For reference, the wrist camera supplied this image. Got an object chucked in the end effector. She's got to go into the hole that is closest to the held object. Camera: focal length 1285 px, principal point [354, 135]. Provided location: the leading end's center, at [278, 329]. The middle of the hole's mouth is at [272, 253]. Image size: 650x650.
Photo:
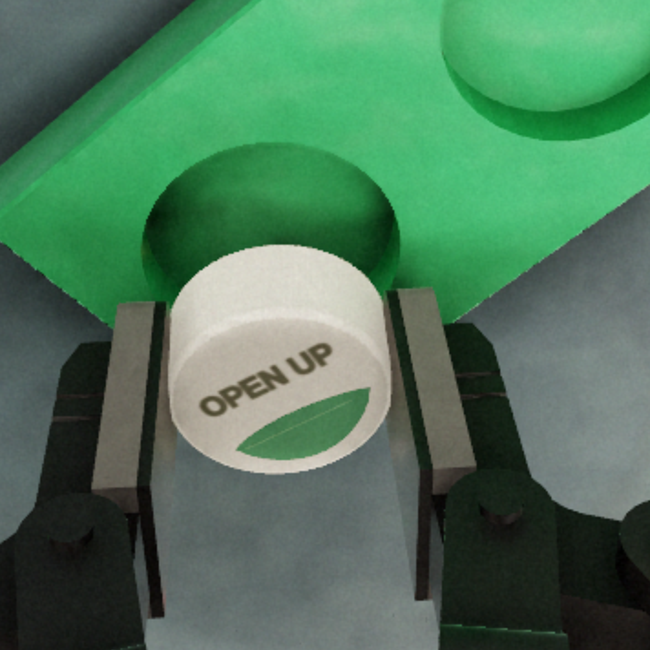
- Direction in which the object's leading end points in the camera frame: [-0.08, -0.55, 0.83]
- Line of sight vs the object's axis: 42°
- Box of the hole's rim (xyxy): [141, 141, 400, 353]
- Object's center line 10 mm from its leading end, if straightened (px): [280, 375]
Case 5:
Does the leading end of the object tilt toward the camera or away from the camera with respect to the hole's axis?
Toward
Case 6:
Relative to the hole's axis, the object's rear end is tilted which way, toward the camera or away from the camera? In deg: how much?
Away, 3°
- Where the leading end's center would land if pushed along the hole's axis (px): [277, 315]
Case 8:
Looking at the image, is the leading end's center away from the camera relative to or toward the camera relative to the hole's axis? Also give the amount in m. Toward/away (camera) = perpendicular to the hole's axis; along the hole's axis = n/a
Away, 0.0113 m
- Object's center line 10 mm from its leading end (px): [280, 378]
